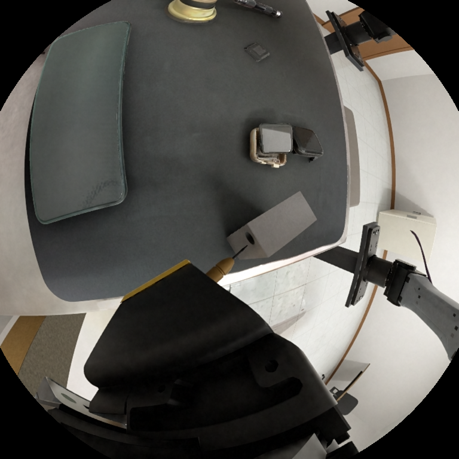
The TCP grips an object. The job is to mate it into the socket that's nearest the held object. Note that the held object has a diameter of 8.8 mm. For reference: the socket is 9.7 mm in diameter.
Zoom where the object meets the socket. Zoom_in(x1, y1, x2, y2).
zoom_in(180, 210, 280, 310)
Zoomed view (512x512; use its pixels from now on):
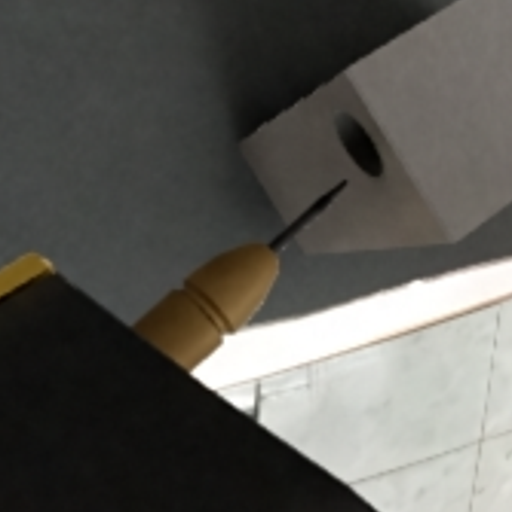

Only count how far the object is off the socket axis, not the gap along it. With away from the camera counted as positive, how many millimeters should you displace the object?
-2.1 mm

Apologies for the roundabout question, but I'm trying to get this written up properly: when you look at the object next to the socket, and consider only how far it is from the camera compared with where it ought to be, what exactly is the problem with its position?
It's too far from the camera

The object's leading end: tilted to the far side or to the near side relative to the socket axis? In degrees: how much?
5.1 deg to the far side

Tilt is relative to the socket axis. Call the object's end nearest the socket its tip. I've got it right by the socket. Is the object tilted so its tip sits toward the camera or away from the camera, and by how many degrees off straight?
Tip away from the camera, 5.1°

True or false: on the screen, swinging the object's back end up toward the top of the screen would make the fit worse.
False

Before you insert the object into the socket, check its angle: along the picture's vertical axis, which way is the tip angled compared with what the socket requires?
Up

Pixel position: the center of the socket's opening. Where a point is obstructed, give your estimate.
(357, 144)

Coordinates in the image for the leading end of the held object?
(346, 181)

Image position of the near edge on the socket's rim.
(369, 136)

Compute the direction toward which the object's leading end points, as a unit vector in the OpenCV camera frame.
[0.71, -0.59, 0.38]

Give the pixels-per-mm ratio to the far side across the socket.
2.8

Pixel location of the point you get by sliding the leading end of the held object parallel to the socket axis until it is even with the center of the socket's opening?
(366, 168)

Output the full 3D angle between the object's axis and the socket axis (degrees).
10.2
